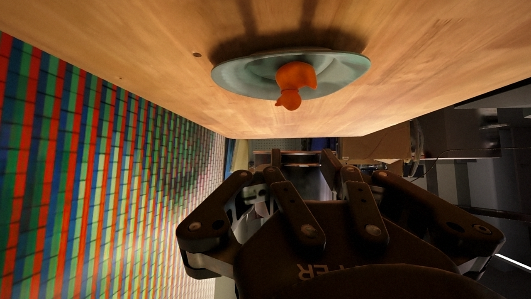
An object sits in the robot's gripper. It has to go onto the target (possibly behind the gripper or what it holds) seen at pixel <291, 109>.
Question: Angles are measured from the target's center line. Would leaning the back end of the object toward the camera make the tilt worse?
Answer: No
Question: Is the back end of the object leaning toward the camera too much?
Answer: No
